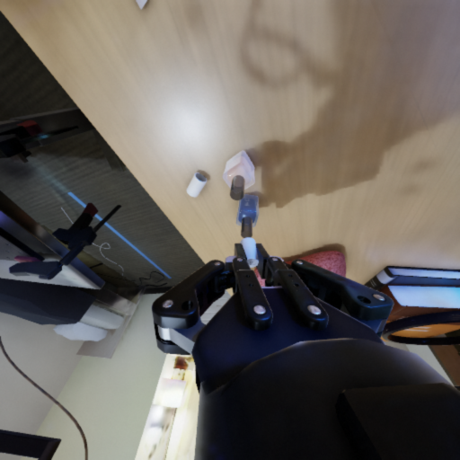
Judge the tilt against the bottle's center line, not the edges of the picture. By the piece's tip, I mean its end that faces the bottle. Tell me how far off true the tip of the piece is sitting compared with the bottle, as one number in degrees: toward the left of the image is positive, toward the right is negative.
8°

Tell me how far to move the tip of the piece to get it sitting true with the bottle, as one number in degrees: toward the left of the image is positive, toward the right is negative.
-8°

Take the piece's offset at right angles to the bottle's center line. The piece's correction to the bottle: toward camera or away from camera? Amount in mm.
Toward camera, 3.7 mm.
